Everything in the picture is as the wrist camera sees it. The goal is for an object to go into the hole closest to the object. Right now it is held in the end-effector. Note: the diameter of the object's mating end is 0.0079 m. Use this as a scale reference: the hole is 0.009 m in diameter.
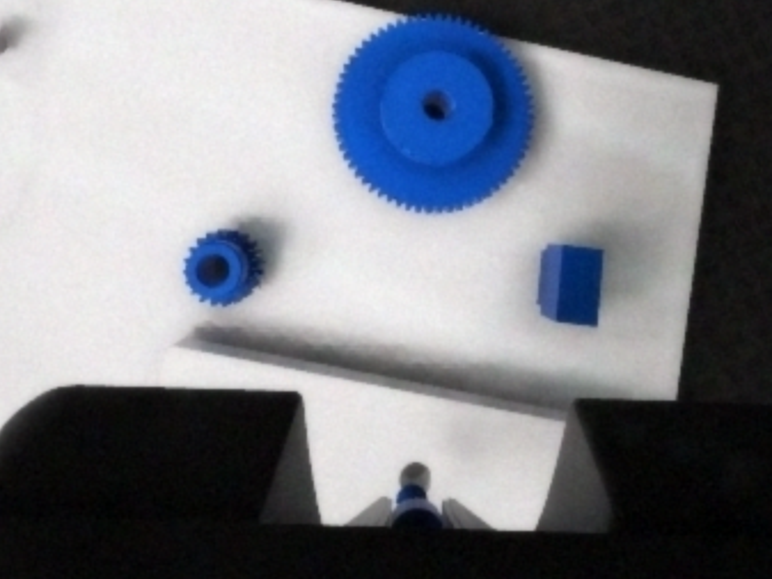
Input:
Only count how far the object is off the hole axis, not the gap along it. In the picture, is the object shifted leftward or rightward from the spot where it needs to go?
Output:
It's shifted leftward.
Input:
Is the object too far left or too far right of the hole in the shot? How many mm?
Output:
Left, 2.1 mm
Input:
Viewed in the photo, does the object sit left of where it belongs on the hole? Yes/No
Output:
Yes
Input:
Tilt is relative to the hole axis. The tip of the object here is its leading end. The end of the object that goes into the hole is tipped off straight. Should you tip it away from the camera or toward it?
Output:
toward
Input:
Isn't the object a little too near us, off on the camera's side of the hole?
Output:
Yes
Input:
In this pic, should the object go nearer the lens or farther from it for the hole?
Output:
Farther
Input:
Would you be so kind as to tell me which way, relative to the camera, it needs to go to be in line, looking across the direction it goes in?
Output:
Away from the camera
